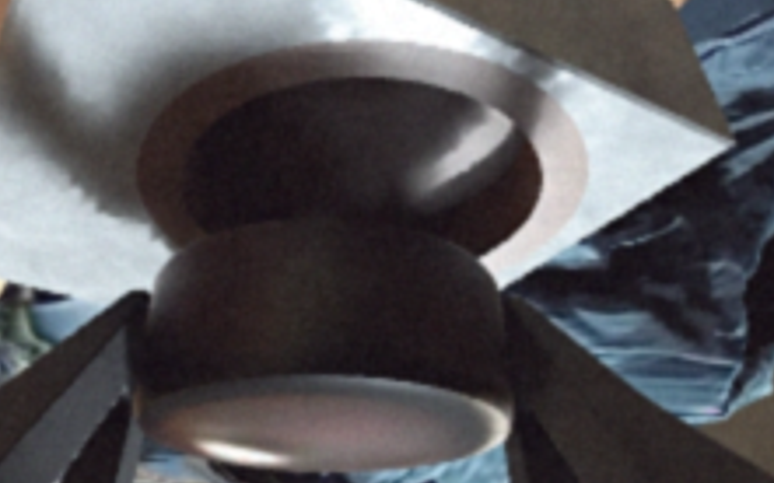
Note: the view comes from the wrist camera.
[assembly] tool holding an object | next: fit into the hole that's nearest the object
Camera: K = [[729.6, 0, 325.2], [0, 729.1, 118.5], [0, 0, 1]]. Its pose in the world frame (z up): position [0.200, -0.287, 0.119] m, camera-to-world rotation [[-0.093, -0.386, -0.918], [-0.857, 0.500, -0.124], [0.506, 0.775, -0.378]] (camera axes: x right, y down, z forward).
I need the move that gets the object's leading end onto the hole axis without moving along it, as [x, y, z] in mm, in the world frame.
[12.2, -7.3, -0.2]
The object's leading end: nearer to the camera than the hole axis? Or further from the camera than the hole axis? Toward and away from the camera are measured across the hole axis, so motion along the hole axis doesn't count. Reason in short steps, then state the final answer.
Leading end at x=326, y=300, hole at x=360, y=199
Gap along the axis ≈ 10.2 mm
Pushed straight in, it lands at x=326, y=243
Its miss has a component of 44.1 px further from the camera
Scale that way ≈ 3.35 px/mm
Offset = 44.1 / 3.35 = 13.2 mm
=> Further
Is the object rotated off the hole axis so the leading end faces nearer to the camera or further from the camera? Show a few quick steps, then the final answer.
If it were straight, the object would be seen about 64° from end-on
It's seen about 67° from end-on
Its back end leans 67 - 64 = 3° further from the camera, so its leading end points nearer to the camera
=> Nearer
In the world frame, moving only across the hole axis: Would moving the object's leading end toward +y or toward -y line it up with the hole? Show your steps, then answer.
Move to the right ≈ 5.3 mm, along [-0.07, -0.85, 0.51]
Move further from the camera ≈ -13.2 mm, along [-0.95, 0.21, 0.22]
y: 5.3 × -0.85 + -13.2 × 0.21 = -7.3 mm
=> -y
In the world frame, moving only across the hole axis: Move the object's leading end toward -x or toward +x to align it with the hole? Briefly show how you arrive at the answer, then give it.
Move to the right ≈ 5.3 mm, along [-0.07, -0.85, 0.51]
Move further from the camera ≈ -13.2 mm, along [-0.95, 0.21, 0.22]
x: 5.3 × -0.07 + -13.2 × -0.95 = 12.2 mm
=> +x
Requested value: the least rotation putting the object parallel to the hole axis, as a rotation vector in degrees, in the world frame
[1, 3, -2]
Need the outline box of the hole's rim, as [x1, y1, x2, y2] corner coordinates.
[180, 77, 541, 283]
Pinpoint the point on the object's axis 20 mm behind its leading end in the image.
x=323, y=433
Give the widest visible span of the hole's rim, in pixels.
361 px
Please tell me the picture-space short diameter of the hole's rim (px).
206 px
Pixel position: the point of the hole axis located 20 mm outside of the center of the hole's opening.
x=362, y=322
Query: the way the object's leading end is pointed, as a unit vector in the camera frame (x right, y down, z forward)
[0.02, -0.80, 0.60]
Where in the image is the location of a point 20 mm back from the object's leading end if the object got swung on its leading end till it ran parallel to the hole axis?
x=324, y=431
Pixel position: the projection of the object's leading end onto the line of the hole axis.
x=361, y=258
